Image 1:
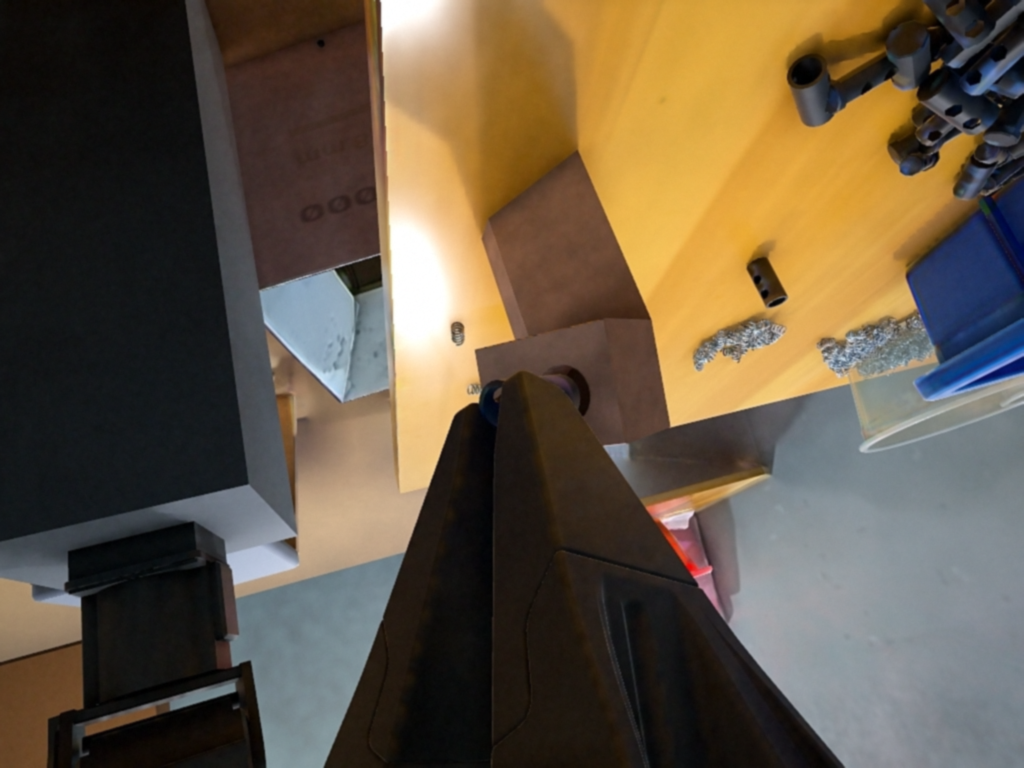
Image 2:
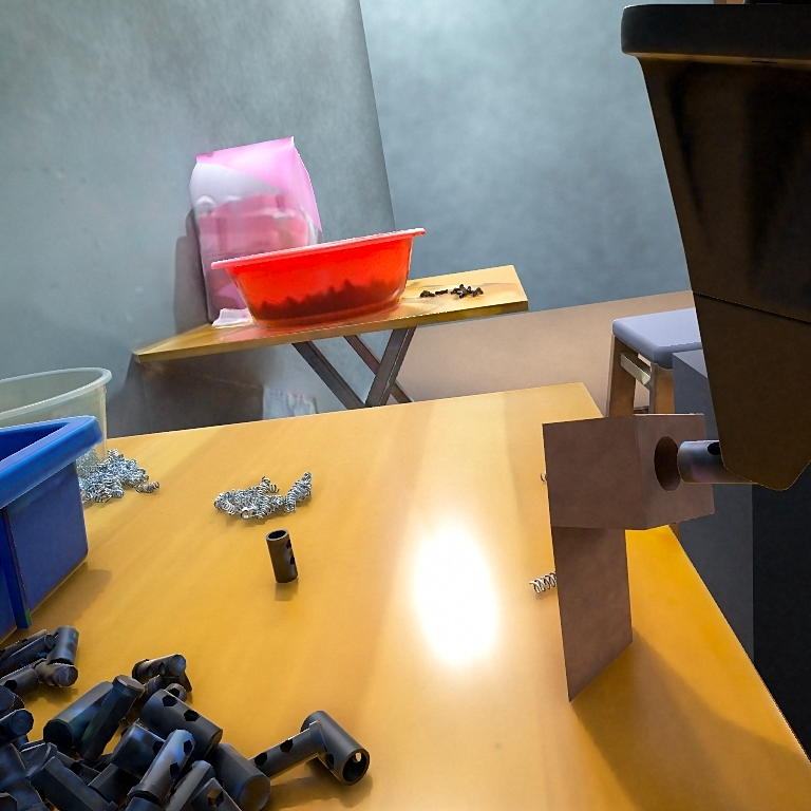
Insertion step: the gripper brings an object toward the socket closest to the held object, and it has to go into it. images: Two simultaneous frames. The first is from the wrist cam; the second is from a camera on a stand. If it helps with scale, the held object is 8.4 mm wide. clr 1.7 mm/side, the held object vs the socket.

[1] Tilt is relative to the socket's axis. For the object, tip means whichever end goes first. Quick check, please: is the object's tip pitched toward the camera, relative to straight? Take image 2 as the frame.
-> Yes
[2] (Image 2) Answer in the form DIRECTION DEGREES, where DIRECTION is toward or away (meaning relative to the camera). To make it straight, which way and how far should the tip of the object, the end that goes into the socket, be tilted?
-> away 5
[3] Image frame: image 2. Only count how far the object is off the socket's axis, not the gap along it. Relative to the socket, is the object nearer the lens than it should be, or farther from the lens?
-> Nearer
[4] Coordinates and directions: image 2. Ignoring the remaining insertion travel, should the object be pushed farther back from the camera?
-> Yes.
